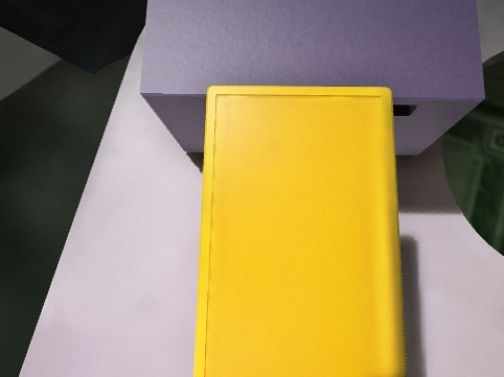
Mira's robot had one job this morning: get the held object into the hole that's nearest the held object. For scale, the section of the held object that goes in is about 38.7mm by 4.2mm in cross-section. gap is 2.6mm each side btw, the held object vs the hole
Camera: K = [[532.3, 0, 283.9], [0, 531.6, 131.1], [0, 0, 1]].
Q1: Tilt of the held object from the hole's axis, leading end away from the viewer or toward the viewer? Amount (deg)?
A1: toward, 0.6°

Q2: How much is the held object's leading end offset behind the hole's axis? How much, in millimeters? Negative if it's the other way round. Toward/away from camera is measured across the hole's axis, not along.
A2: -22.4

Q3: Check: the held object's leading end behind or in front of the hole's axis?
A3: in front

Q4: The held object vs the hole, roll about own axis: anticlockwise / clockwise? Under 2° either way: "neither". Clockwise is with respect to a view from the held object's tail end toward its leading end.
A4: anticlockwise

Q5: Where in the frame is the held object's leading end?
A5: (298, 86)

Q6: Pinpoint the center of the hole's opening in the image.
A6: (326, 109)

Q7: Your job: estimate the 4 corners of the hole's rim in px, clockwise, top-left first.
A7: (238, 102), (419, 105), (409, 116), (240, 113)

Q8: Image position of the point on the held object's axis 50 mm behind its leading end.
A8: (298, 340)

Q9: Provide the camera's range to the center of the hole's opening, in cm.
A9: 13.4 cm

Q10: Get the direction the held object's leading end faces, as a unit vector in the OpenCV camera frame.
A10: [0.01, -0.97, 0.25]

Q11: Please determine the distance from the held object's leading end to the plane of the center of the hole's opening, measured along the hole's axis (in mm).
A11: 2.0 mm

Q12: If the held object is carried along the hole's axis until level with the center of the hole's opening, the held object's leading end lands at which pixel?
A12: (298, 77)
